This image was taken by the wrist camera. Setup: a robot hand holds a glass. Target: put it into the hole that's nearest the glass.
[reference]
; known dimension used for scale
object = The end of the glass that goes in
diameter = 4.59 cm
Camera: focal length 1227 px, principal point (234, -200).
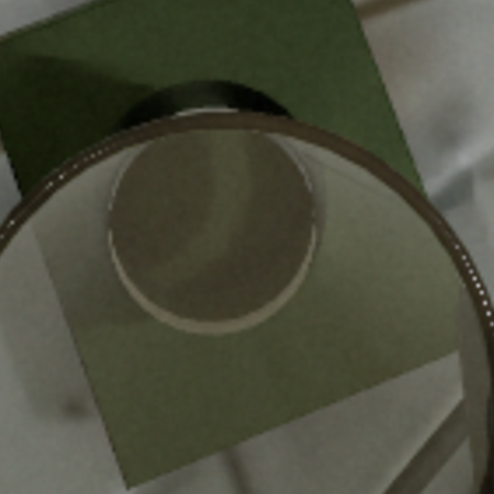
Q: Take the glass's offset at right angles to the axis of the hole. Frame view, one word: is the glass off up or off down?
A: down
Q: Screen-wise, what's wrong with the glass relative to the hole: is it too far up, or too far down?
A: It's too far down on the screen.
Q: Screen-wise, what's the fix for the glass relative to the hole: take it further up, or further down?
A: Take it further up on the screen.
